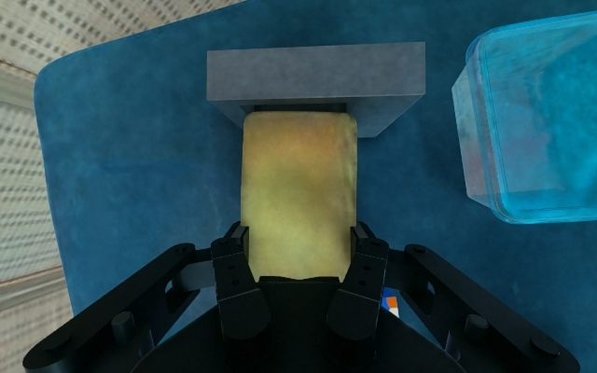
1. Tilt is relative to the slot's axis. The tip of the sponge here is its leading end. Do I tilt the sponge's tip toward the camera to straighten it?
Yes.
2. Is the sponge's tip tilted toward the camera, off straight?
No.
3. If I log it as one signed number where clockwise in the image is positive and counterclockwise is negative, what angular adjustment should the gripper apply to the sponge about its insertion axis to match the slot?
-4°
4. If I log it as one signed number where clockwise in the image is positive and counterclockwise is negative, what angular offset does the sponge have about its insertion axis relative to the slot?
4°
